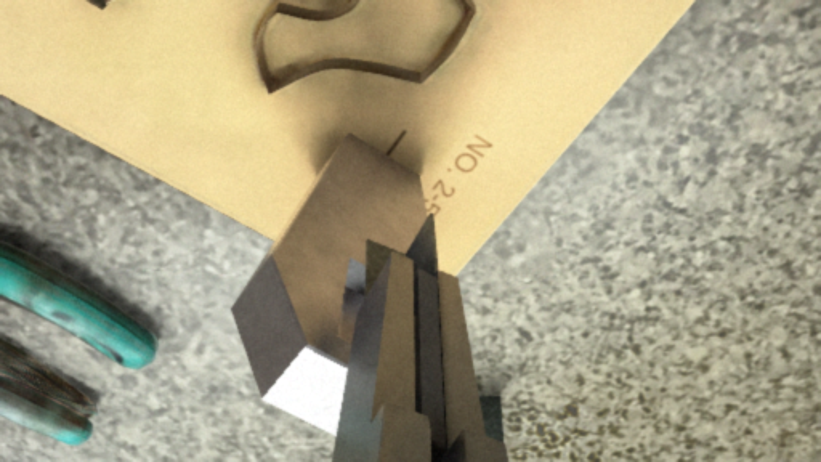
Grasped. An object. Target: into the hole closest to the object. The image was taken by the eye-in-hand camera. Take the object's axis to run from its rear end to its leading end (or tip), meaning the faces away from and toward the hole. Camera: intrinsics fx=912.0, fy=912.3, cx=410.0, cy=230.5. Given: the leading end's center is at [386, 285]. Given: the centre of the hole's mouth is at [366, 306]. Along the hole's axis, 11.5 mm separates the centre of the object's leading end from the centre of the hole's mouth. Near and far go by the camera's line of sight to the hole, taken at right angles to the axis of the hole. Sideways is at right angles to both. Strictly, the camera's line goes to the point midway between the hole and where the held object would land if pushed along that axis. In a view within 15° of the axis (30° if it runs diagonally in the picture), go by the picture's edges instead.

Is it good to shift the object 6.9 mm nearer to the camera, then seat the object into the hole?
Not yet. That move goes the wrong way. Tilt the object's rear end 8.2 degrees to the right, pivoting on its leading end. Turn it 2.5 degrees clockwise, as seen from its rear end. Shift the object 6.9 mm further from the camera. Then push it straight in.

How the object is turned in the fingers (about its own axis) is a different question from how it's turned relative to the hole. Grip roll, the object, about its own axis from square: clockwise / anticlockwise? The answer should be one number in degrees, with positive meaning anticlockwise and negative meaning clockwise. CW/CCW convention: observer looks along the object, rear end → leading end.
+0.9

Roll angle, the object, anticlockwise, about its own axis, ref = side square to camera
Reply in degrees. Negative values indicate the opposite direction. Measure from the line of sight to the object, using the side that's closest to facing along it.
+17.7
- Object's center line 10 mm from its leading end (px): [410, 246]
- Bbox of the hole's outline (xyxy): [337, 257, 392, 362]
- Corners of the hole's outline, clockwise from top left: [349, 257], [392, 280], [385, 362], [337, 336]
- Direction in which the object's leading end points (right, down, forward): [-0.45, 0.76, 0.47]
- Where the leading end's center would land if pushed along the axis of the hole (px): [355, 322]
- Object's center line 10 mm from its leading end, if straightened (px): [416, 251]
